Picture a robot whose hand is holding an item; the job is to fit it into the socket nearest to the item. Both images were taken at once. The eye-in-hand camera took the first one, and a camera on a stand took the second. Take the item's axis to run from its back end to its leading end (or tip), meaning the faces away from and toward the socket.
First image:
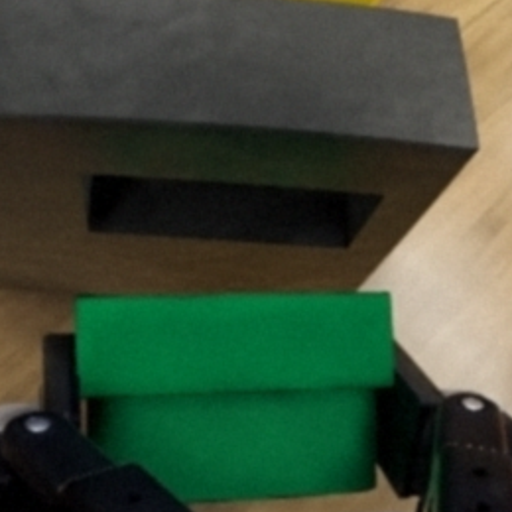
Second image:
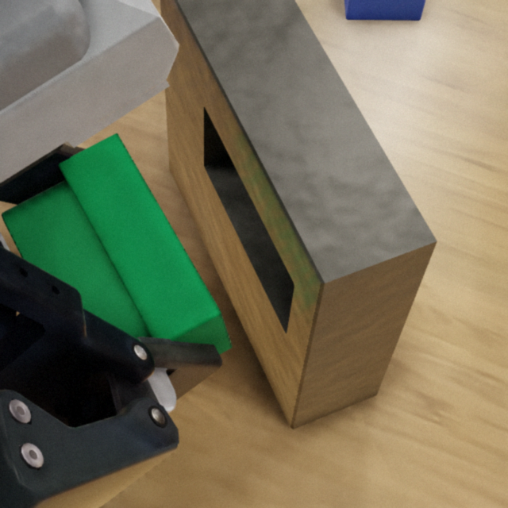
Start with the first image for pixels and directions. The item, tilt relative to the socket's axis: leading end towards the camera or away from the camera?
towards
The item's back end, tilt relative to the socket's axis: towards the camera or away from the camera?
away
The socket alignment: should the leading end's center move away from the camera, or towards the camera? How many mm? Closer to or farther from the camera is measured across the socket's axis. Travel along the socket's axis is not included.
2 mm away
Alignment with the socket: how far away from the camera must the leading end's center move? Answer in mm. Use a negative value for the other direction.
2
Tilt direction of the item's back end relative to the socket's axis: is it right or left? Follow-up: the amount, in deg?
4° right
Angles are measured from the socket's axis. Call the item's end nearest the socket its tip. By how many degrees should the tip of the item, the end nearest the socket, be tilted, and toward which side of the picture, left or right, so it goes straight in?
4° to the right
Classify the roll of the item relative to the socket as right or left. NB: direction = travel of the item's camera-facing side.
right
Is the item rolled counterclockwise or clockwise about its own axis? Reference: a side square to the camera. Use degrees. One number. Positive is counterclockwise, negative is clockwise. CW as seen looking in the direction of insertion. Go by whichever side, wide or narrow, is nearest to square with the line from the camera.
-10
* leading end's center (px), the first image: (225, 304)
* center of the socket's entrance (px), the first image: (227, 214)
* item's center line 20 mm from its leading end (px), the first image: (229, 400)
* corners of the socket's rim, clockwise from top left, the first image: (81, 173), (386, 195), (346, 249), (88, 232)
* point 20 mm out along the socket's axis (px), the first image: (225, 300)
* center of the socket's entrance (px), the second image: (245, 220)
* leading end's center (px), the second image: (175, 240)
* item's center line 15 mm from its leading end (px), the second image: (128, 265)
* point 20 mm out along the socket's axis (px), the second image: (181, 242)
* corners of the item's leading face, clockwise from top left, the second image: (116, 131), (221, 312), (233, 348), (136, 180)
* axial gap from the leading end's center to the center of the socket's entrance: 22 mm
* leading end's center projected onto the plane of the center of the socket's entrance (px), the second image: (245, 216)
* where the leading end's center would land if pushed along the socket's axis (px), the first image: (227, 210)
